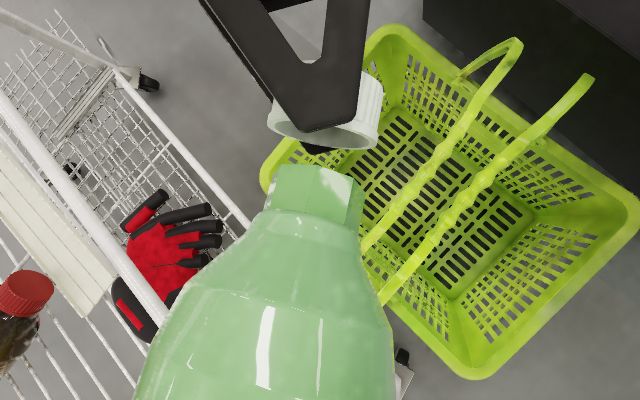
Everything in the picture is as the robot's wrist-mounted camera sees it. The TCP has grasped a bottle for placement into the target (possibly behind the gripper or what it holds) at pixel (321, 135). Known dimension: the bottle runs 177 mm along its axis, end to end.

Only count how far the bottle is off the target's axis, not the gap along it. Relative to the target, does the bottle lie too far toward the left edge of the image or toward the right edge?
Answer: It lies too far toward the right edge.
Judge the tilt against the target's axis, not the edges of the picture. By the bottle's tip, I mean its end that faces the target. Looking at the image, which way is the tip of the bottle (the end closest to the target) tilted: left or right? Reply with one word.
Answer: right
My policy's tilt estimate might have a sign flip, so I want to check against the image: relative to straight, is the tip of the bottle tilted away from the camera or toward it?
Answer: The tip is tilted away from the camera.
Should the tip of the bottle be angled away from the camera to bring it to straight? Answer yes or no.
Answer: no
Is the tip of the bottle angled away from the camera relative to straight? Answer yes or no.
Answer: yes
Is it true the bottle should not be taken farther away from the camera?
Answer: No
